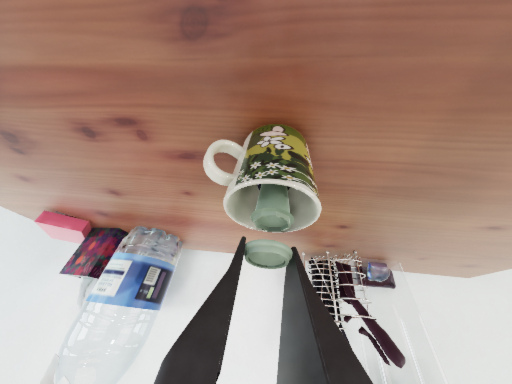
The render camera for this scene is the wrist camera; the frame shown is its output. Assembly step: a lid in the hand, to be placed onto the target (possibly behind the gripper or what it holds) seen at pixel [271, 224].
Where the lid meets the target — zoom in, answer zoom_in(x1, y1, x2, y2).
zoom_in(210, 170, 310, 270)
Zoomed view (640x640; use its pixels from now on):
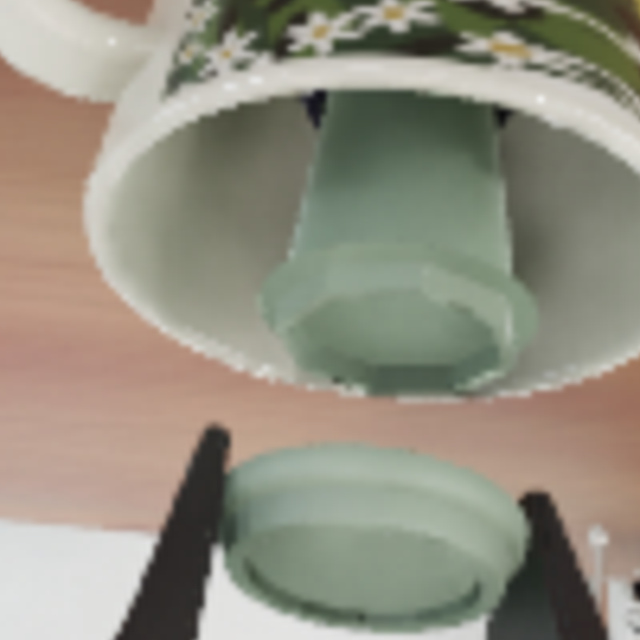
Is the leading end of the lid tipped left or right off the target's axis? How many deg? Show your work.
Leading end at (366, 519)
10 mm back along its center line: (360, 609)
If it were straight, that would be at (359, 612)
The difference has a component of 0.5 px right
At about 9.28 px/mm, that's 0.5 / 9.28 = 0.1 mm
Its rear end leans asin(0.1 / 10) = 1° that way, so its leading end points left
=> left, 1°
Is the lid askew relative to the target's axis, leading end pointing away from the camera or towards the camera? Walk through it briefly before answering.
If it were straight, the lid would be seen about 72° from end-on
It's seen about 66° from end-on
Its rear end leans 72 - 66 = 6° towards the camera, so its leading end points away from the camera
=> away
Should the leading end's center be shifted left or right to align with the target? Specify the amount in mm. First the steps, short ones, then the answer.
Leading end at (366, 519), target at (394, 347)
Gap along the axis ≈ 21.5 mm
Pushed straight on, it lands at (378, 348)
Its miss has a component of 15.5 px left
Scale that way ≈ 8.0 px/mm
Offset = 15.5 / 8.0 = 1.9 mm
=> right, 1.9 mm
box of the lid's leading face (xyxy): [209, 442, 527, 583]
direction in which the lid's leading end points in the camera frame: [0.11, -0.73, 0.68]
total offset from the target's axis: 2.1 mm
